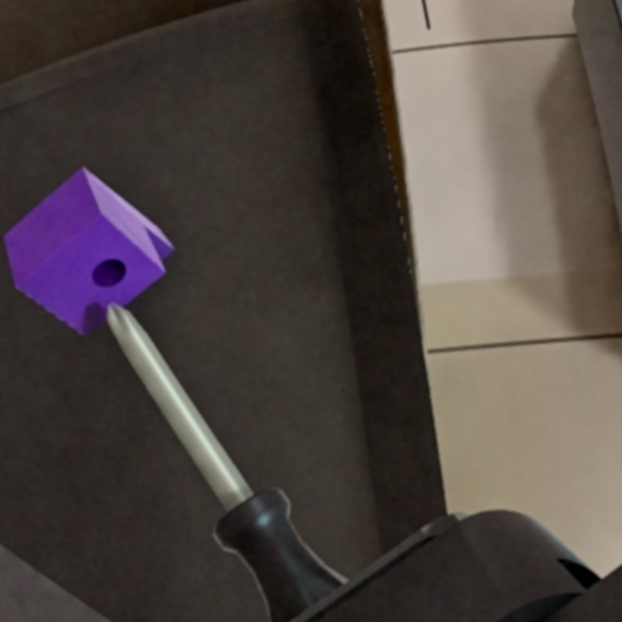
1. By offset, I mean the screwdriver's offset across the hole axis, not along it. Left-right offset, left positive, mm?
2.0 mm
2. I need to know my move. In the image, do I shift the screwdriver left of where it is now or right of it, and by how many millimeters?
Right of it, 2.0 mm
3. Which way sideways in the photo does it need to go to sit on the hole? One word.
right
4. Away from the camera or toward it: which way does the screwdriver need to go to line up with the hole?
toward
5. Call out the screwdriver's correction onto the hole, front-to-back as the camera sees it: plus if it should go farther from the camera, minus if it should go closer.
-1.1 mm
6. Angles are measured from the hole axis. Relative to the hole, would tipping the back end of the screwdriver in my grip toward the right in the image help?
No
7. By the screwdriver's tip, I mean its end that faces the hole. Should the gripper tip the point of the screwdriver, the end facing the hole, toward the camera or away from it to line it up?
Away from it
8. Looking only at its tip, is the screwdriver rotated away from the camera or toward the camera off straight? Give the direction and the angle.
Toward the camera, 16°
